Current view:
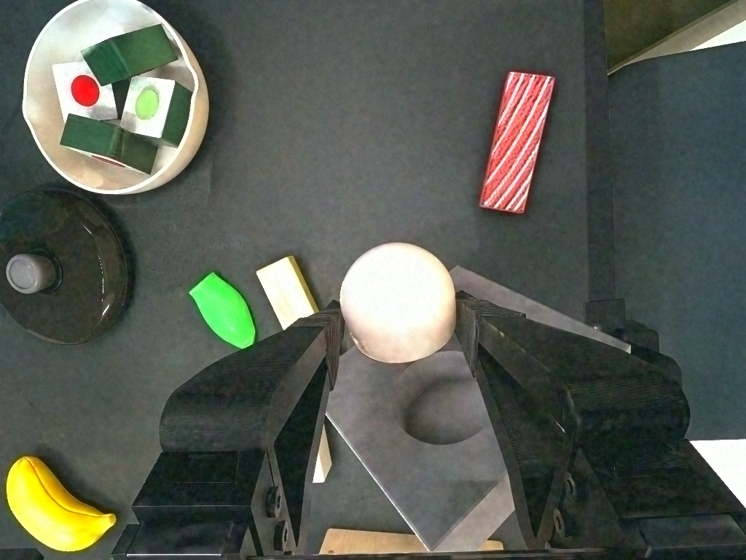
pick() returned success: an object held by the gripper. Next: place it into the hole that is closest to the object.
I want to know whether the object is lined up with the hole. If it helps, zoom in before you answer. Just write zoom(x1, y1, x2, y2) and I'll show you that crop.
zoom(280, 190, 570, 480)
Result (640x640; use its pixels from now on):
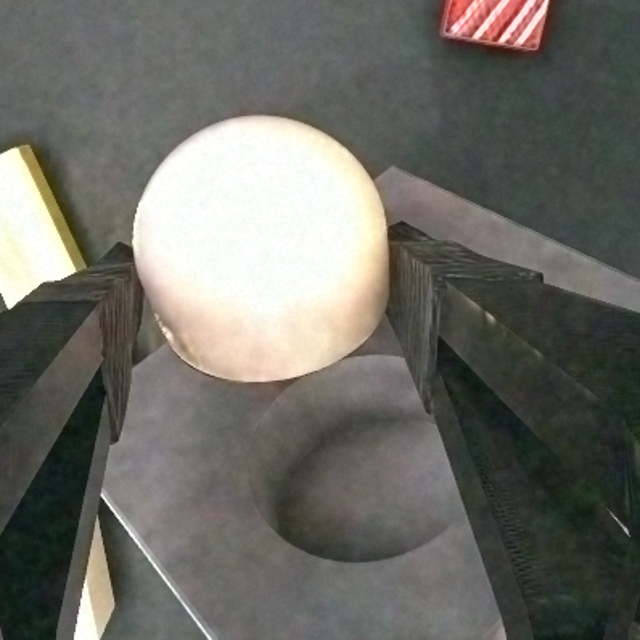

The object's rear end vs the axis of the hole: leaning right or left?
Right

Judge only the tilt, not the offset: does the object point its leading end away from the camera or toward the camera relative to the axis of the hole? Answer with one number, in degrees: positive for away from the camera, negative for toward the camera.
-2

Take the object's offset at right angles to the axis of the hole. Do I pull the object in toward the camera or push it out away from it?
Pull it in toward the camera, 10 mm.

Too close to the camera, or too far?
Too far.

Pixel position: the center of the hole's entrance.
[361, 448]

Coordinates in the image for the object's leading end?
[274, 302]

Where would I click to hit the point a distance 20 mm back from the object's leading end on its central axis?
[251, 202]

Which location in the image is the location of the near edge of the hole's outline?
[405, 553]

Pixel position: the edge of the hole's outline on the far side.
[326, 364]

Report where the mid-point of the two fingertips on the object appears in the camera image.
[262, 255]

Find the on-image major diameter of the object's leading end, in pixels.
229 px

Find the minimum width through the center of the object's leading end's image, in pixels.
150 px

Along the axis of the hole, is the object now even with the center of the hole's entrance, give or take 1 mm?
No

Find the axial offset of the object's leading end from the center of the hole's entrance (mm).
29 mm

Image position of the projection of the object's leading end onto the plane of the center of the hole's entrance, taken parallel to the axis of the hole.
[320, 413]

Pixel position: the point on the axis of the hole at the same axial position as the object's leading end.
[317, 335]
